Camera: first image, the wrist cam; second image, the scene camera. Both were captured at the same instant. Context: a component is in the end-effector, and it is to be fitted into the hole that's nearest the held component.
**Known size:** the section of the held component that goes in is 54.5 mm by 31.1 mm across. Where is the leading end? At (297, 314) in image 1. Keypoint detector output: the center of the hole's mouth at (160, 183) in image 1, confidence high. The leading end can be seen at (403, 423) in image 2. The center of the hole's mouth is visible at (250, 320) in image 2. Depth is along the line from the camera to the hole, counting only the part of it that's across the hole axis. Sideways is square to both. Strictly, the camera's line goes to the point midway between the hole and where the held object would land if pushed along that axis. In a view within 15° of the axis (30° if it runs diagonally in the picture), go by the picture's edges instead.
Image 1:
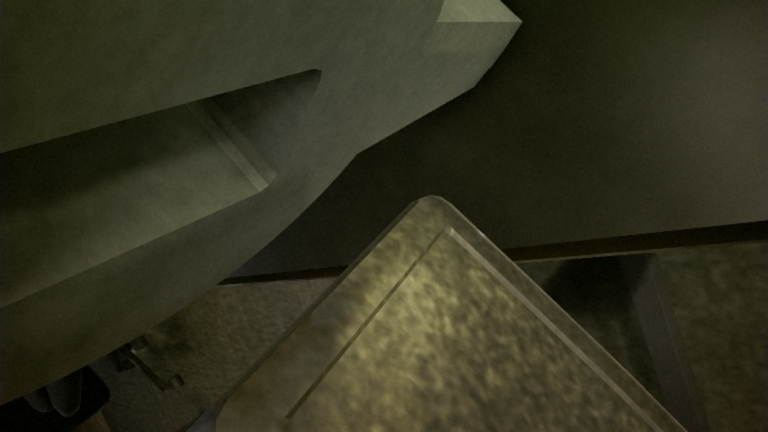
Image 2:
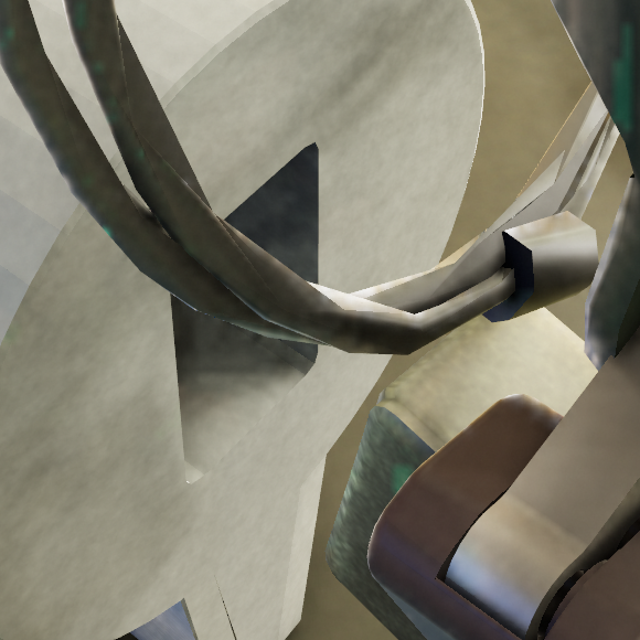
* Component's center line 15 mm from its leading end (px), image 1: (370, 389)
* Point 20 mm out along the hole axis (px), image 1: (240, 282)
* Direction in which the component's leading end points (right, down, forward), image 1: [-0.70, -0.71, 0.04]
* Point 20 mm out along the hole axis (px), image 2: (350, 387)
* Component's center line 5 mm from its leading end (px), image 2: (428, 445)
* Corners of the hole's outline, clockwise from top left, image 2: (167, 267), (318, 135), (318, 364), (187, 491)
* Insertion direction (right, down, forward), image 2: [-0.74, -0.46, 0.50]
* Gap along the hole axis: 29.0 mm
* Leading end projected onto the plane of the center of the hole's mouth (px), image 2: (257, 325)
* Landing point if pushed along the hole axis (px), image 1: (179, 170)
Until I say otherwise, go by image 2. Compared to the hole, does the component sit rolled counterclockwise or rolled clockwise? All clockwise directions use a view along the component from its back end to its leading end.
Clockwise
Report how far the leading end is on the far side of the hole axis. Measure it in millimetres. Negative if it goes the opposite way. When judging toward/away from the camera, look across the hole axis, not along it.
+3.4
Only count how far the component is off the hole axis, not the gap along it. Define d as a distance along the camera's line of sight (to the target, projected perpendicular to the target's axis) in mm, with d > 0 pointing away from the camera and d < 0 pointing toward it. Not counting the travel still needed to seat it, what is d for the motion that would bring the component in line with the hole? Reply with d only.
-3.4
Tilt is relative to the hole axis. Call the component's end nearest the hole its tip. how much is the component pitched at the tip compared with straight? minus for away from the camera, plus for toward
+5.0°
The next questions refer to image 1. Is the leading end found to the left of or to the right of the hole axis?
Right
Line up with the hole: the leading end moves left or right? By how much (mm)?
3.4 mm left
